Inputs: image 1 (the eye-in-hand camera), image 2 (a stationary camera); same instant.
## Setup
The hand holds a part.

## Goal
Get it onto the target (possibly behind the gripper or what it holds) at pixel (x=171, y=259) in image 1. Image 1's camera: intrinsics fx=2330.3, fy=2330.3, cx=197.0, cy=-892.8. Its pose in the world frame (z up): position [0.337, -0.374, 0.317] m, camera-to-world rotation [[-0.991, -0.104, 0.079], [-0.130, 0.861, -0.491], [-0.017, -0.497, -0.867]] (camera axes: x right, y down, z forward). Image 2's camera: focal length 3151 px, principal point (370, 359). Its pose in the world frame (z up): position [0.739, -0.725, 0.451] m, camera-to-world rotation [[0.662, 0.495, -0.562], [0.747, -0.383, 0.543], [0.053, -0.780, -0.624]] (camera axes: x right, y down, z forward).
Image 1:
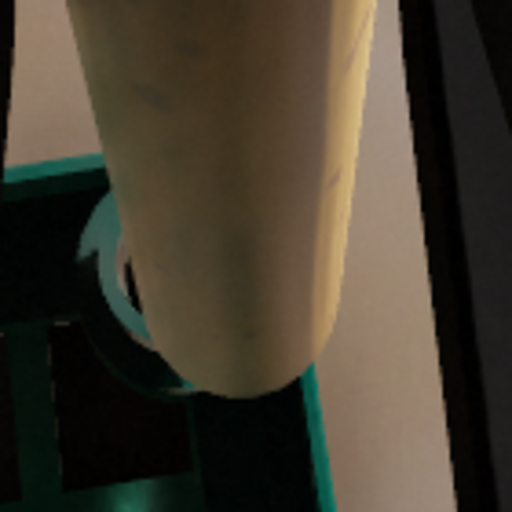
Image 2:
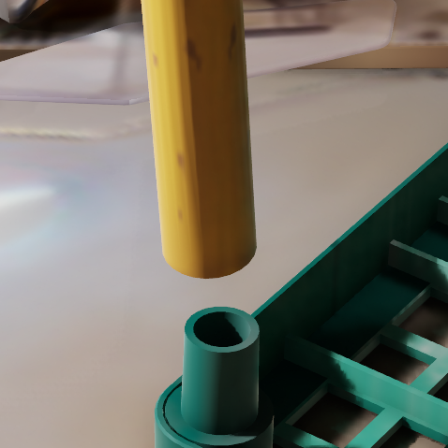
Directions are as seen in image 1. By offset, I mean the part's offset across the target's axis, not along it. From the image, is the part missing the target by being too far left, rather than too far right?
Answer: No
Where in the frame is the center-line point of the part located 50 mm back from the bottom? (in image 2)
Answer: (196, 57)
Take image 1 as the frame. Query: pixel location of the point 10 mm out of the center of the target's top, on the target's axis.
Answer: (169, 253)
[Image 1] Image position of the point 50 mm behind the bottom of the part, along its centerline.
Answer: (232, 168)
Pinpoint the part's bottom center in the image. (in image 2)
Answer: (209, 246)
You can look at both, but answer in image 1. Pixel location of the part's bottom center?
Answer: (239, 285)
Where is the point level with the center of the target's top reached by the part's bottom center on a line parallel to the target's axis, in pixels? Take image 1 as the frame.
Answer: (239, 294)
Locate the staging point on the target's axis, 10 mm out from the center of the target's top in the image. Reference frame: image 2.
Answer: (223, 291)
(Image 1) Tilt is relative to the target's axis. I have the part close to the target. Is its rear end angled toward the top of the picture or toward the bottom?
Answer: Top
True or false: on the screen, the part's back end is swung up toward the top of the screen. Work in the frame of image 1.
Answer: True
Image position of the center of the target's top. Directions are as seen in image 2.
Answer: (221, 329)
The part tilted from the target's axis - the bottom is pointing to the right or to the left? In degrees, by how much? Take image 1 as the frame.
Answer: 0°
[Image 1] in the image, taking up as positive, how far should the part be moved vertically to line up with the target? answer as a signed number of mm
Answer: +3.2 mm
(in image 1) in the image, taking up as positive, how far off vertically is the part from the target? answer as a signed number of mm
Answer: -3.2 mm
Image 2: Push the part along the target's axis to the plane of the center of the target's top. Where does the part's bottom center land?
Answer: (207, 307)
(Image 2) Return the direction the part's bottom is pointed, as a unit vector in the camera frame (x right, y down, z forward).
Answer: [0.02, 0.72, 0.69]
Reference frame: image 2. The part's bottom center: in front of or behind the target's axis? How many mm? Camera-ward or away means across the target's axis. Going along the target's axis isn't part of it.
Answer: Behind, 7.1 mm
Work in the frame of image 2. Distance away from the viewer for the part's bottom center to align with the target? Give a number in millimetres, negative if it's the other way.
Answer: -7.1
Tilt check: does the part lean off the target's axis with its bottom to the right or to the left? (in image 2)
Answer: Right
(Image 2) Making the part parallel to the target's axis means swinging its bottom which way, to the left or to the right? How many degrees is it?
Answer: Left, 4°
